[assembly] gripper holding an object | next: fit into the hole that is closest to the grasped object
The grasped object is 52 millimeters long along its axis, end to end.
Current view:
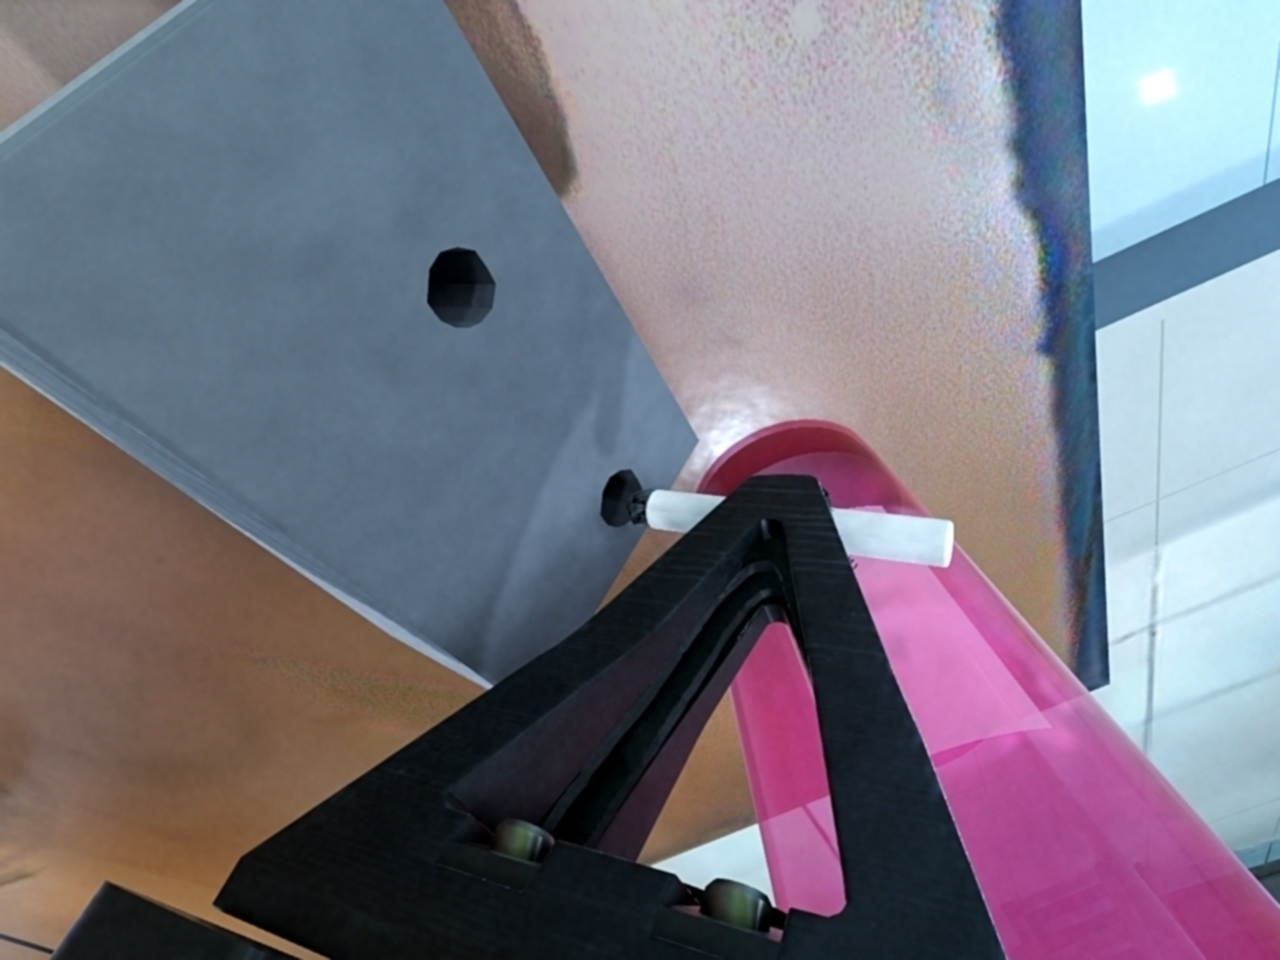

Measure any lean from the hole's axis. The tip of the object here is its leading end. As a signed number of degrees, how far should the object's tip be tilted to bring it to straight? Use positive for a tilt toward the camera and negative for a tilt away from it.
-10°
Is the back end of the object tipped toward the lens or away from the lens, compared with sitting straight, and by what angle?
Away from the lens, 10°
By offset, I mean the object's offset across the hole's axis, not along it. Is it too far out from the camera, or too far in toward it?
Too far in toward the camera, 5.1 mm.
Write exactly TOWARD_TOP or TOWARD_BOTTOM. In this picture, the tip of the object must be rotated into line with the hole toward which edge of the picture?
TOWARD_TOP
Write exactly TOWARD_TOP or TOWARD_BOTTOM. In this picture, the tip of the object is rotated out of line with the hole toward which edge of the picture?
TOWARD_BOTTOM
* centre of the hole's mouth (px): [621, 499]
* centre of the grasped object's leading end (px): [627, 504]
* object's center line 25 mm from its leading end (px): [765, 520]
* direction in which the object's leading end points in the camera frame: [-0.88, -0.09, 0.47]
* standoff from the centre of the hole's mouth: 5.8 mm
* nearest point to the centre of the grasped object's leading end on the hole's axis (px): [645, 505]
